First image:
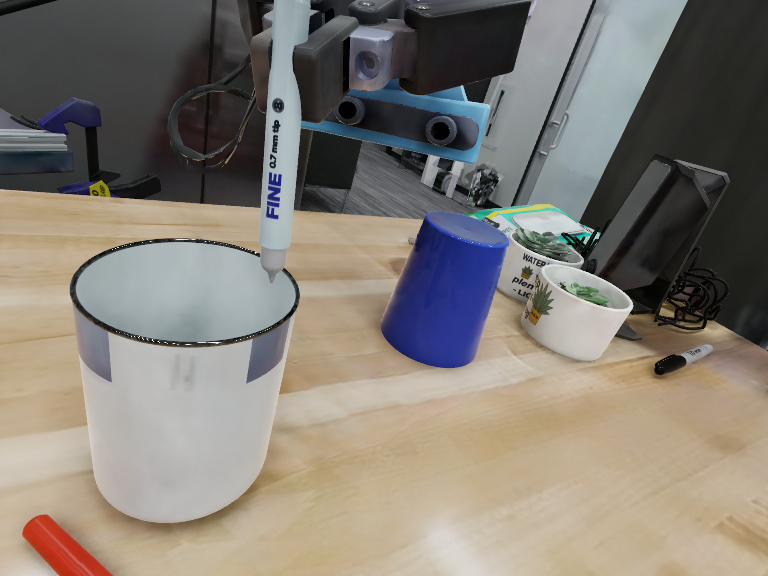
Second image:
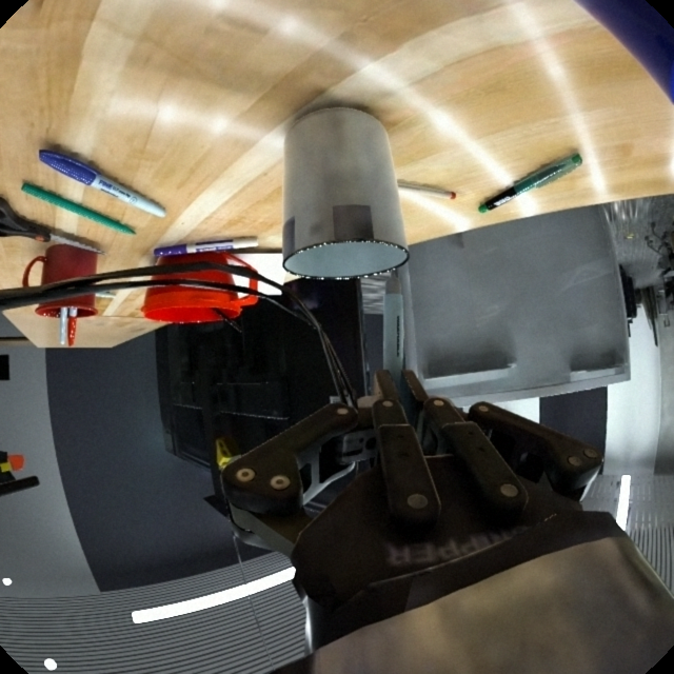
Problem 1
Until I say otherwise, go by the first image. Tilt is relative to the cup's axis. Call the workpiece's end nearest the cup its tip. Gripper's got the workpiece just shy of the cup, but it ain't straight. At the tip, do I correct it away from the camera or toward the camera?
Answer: Away

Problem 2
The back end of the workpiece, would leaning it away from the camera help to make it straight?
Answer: No

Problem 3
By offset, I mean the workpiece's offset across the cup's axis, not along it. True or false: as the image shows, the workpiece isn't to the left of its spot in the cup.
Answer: True

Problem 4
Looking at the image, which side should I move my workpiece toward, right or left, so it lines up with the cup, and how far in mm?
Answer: Left, 25 mm

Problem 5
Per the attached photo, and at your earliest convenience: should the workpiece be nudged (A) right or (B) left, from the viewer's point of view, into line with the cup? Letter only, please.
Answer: B

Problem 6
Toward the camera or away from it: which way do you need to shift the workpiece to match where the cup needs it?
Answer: Away

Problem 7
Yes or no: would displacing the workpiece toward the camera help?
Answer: No

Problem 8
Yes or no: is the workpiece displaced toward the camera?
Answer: Yes

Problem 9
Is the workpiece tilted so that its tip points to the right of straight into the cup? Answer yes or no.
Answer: yes

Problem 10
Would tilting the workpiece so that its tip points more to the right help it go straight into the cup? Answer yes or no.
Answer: no

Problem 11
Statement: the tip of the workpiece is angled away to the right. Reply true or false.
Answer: true
